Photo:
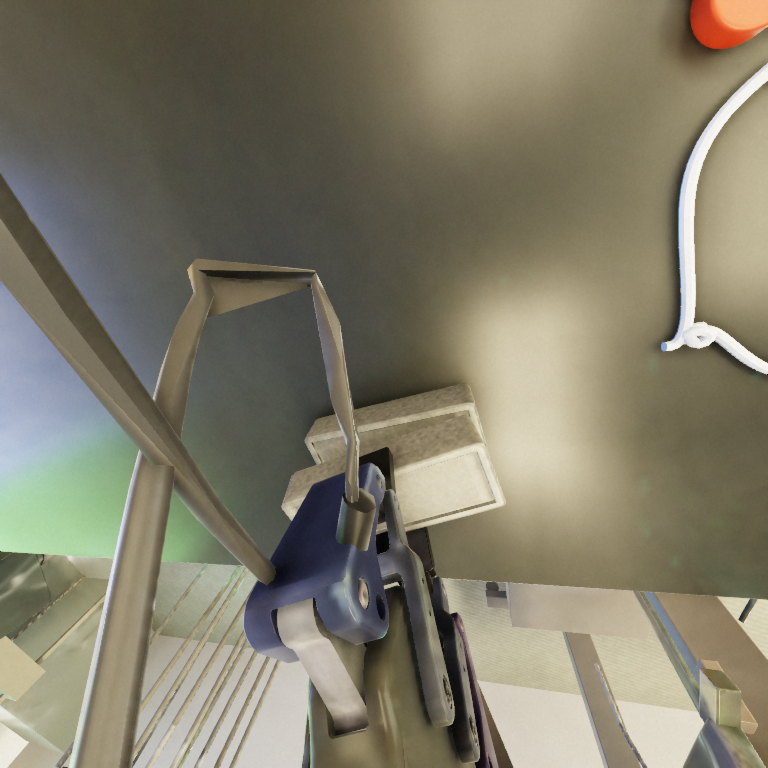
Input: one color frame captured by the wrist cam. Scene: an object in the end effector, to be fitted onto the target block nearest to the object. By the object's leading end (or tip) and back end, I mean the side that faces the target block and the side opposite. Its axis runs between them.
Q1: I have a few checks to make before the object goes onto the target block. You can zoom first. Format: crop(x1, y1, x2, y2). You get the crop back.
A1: crop(210, 280, 560, 630)
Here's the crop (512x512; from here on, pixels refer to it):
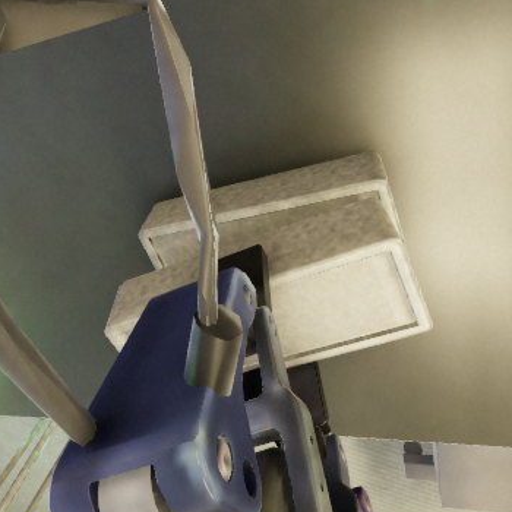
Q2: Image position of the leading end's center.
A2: (261, 278)
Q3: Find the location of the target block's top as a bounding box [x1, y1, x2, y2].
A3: [134, 176, 413, 305]
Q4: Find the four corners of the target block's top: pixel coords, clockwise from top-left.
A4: (134, 232), (387, 176), (413, 270), (172, 305)
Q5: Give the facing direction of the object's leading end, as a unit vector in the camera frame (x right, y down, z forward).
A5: [0.05, -0.41, 0.91]
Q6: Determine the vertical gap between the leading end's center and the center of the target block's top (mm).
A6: 11.2
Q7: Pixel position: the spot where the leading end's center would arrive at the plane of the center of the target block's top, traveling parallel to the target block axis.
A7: (265, 262)
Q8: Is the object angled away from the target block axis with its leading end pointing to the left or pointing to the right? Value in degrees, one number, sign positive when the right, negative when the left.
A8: -8
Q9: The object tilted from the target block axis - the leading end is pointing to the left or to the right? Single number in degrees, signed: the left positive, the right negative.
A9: 8
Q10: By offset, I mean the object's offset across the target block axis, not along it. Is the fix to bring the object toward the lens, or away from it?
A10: Toward the lens, 7.4 mm.
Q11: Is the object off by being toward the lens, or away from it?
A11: Away from the lens, 7.4 mm.
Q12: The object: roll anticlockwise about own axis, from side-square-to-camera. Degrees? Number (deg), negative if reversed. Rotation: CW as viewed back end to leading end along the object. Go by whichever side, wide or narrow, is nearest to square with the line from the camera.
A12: 26
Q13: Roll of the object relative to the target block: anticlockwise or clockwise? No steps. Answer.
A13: Anticlockwise
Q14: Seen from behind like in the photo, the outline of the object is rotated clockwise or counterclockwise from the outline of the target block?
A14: counterclockwise
